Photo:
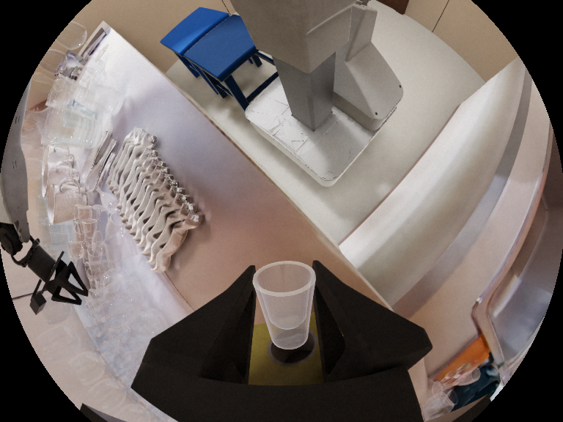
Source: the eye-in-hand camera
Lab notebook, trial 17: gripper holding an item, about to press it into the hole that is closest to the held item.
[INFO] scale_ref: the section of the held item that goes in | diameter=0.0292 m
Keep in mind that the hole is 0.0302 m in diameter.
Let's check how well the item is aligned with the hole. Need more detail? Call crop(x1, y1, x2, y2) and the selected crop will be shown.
crop(230, 240, 380, 390)
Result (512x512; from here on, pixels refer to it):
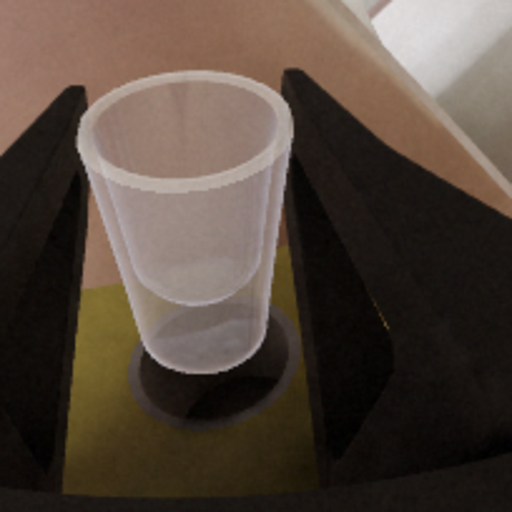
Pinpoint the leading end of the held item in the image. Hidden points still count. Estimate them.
(203, 329)
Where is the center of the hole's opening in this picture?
(212, 358)
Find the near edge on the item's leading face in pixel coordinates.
(223, 373)
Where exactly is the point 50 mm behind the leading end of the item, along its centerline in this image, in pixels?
(184, 124)
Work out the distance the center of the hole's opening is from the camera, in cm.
14.2 cm
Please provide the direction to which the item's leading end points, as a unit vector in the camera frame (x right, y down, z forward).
[0.08, 0.97, 0.23]
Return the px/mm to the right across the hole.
5.1
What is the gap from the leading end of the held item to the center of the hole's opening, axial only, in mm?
5.7 mm
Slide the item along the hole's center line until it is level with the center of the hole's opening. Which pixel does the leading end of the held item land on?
(210, 344)
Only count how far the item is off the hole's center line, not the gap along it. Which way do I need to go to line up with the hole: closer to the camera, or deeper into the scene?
Closer to the camera.
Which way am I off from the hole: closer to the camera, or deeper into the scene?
Deeper into the scene.
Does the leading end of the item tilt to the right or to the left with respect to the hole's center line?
Left
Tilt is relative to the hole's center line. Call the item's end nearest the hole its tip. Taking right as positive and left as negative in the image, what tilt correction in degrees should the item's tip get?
11°
